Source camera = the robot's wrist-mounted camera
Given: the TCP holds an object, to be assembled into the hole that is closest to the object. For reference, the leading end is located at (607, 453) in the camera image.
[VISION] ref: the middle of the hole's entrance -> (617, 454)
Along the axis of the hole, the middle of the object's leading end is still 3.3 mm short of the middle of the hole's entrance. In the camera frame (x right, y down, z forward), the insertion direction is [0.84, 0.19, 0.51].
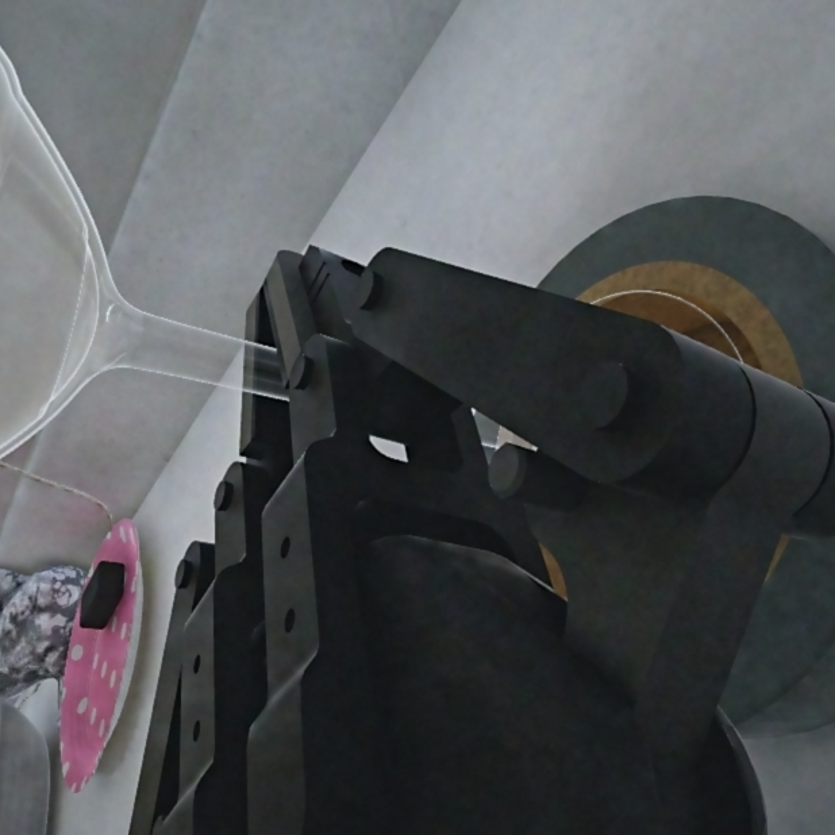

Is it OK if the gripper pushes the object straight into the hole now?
Yes. It's lined up and straight, so slide it straight in.
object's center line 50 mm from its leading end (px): (425, 411)
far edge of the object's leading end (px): (505, 430)
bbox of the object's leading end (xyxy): [500, 292, 760, 625]
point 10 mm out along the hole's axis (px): (585, 447)
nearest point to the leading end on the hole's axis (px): (606, 452)
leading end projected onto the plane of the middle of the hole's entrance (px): (618, 456)
